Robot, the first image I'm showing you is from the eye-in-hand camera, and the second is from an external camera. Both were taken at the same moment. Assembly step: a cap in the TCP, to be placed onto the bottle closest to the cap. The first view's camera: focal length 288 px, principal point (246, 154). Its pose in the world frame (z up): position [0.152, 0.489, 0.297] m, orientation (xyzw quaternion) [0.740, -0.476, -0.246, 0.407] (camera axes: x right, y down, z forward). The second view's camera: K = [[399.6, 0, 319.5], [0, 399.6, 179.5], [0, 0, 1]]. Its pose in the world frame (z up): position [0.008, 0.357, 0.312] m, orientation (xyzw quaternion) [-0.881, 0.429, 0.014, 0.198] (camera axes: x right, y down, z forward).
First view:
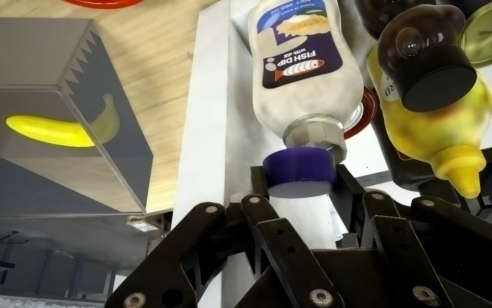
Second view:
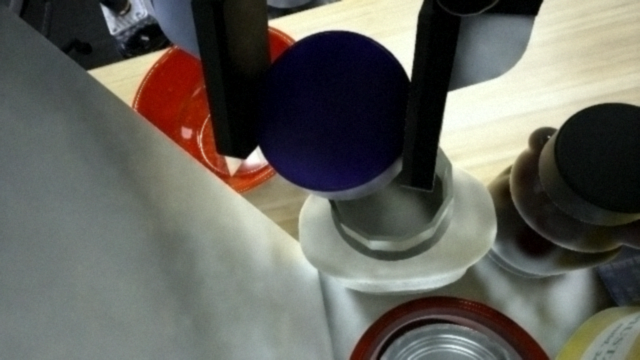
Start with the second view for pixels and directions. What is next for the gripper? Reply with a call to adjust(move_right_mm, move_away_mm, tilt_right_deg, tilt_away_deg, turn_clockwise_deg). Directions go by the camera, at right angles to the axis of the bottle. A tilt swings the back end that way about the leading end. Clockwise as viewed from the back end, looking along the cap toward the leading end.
adjust(9.2, -15.6, 5, 11, 0)
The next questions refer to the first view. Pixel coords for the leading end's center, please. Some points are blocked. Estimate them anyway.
(297, 160)
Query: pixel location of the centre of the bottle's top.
(316, 158)
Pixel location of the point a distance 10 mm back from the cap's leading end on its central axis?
(298, 177)
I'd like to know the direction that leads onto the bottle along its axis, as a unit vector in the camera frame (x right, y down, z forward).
[-0.02, -0.84, 0.55]
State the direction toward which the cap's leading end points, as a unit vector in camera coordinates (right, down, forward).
[-0.03, -0.93, 0.36]
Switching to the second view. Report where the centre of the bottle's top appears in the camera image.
(387, 179)
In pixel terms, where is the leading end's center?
(342, 127)
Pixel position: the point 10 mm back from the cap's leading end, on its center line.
(335, 117)
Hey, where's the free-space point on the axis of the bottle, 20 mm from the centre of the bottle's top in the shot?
(384, 151)
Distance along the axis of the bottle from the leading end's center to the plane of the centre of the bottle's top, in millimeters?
8 mm
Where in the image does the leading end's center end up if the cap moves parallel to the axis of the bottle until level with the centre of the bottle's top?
(345, 138)
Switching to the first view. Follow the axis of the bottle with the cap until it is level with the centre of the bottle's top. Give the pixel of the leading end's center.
(295, 149)
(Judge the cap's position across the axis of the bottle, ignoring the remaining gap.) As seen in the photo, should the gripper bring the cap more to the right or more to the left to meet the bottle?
It should bring it more to the right.
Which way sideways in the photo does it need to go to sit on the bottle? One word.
right
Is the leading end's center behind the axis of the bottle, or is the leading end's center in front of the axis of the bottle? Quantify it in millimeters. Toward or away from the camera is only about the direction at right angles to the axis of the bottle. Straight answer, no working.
14 mm in front
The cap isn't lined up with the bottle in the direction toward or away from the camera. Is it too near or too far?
Too near
